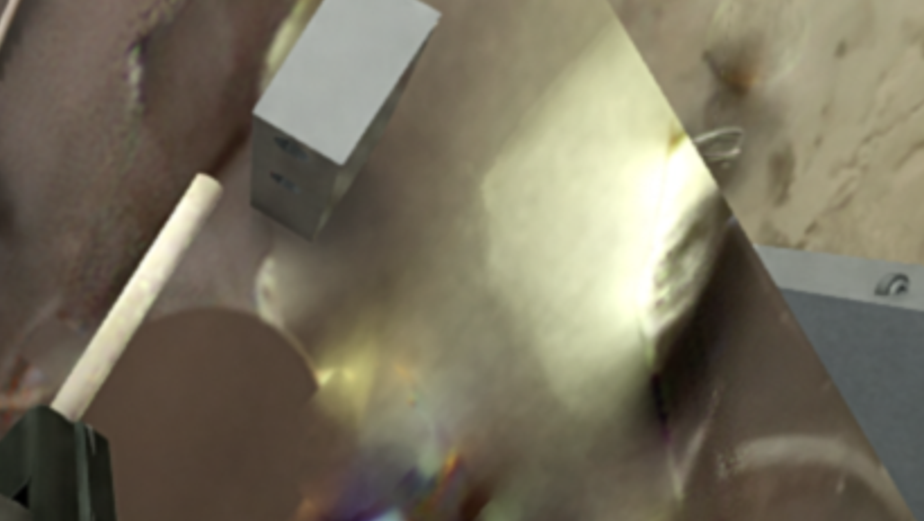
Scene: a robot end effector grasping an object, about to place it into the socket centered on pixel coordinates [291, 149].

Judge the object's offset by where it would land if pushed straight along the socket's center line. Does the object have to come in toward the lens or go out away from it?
out
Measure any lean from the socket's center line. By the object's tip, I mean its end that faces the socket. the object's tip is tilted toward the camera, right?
no
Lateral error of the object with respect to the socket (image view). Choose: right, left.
Left
